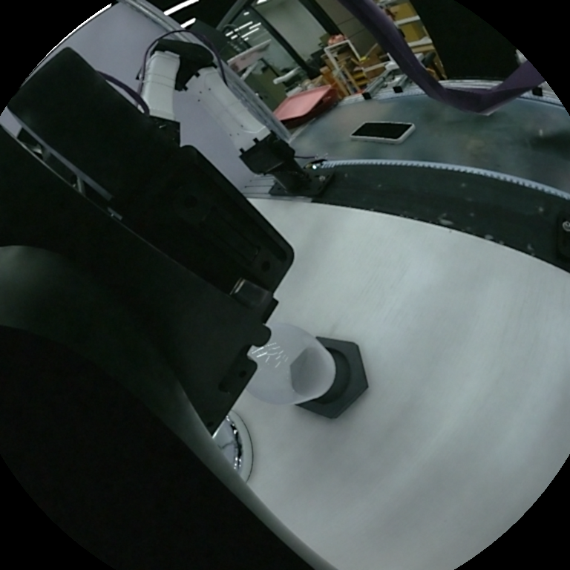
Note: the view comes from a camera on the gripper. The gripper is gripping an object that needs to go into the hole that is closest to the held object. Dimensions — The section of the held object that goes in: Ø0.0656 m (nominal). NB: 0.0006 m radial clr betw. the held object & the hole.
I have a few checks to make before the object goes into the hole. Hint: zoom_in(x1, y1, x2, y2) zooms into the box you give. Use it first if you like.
zoom_in(190, 290, 360, 460)
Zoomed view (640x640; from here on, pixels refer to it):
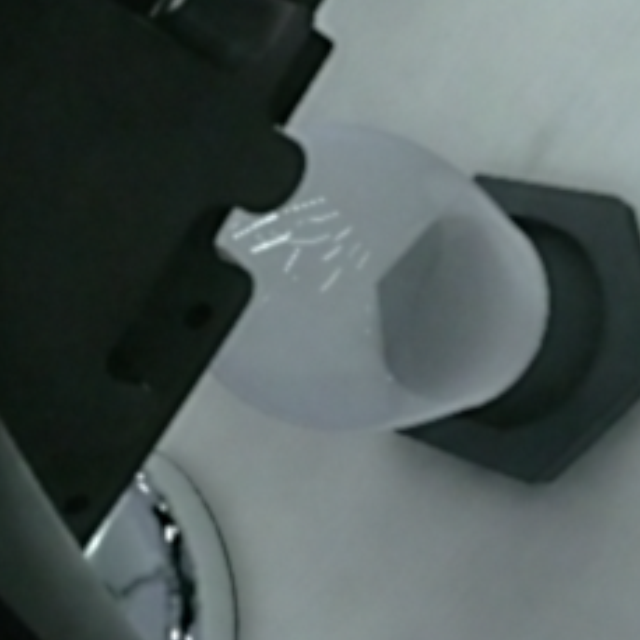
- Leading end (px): (452, 307)
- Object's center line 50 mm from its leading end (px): (360, 282)
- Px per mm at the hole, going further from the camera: 2.9
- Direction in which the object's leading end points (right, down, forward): [0.56, 0.43, 0.71]
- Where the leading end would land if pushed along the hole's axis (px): (464, 311)
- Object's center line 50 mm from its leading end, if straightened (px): (352, 274)

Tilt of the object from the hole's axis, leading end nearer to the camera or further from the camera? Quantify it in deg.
Further, 3.9 degrees

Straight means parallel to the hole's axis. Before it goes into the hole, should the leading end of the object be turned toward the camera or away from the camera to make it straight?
toward

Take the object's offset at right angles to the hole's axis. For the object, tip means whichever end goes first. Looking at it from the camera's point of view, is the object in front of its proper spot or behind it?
behind

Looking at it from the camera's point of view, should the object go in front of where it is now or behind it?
front
